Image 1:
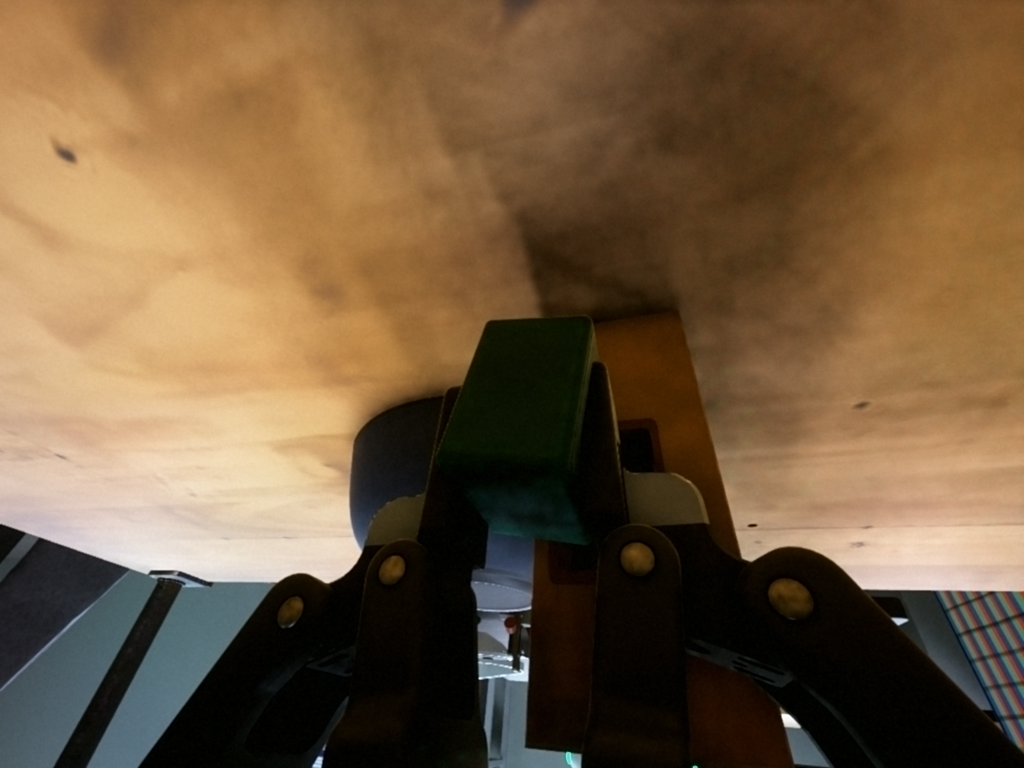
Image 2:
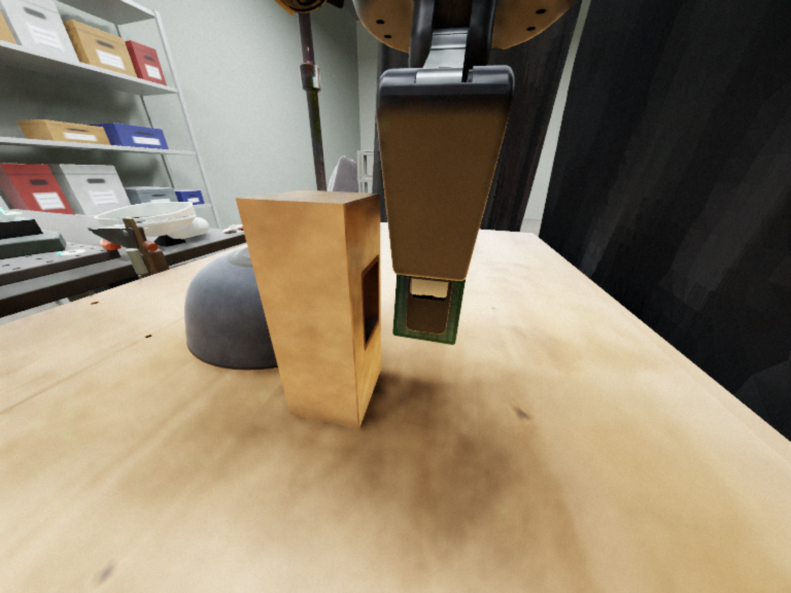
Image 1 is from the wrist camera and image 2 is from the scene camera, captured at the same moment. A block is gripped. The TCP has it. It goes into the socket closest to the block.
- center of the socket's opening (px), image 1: (606, 493)
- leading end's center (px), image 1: (552, 467)
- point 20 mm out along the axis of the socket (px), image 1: (596, 456)
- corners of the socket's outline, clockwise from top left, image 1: (558, 435), (649, 427), (670, 570), (556, 570)
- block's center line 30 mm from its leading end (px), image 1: (524, 397)
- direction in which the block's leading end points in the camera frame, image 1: [0.27, 0.63, 0.73]
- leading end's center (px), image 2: (398, 297)
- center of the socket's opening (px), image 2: (371, 301)
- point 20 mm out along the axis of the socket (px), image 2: (406, 306)
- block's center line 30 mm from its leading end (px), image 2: (449, 304)
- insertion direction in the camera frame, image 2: [-0.98, -0.11, 0.17]
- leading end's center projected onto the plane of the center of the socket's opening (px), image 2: (377, 295)
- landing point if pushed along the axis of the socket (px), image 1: (562, 489)
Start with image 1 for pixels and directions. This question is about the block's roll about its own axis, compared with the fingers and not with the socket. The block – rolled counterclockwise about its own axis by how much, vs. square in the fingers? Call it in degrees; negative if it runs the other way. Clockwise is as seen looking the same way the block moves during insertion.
-11
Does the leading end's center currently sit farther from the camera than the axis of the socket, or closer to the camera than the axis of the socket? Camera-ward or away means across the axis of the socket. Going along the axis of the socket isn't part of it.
farther
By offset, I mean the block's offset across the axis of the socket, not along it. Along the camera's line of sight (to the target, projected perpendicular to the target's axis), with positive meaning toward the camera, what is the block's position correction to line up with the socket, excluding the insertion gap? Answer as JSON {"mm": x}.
{"mm": 5.4}
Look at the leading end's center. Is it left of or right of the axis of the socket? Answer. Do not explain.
left
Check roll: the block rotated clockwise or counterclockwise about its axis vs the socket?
clockwise
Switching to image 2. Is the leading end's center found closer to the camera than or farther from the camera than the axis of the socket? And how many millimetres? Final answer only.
farther, 11.8 mm
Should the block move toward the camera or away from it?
toward
